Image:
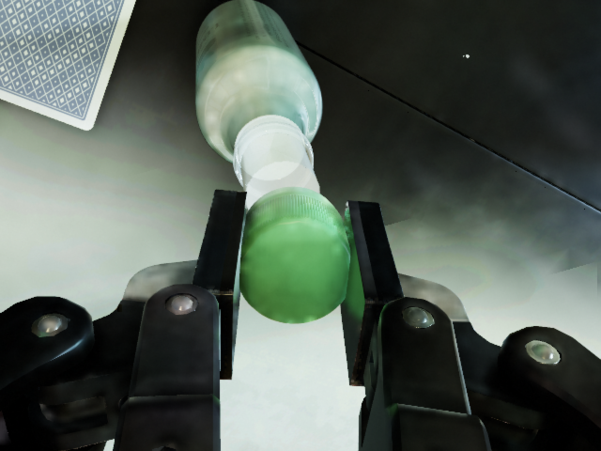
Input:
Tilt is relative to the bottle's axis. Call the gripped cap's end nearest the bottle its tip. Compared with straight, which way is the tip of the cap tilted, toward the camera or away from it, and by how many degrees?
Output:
Away from the camera, 12.9°
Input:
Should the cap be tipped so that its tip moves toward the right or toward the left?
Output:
Its tip should move toward the left.
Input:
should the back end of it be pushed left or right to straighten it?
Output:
right
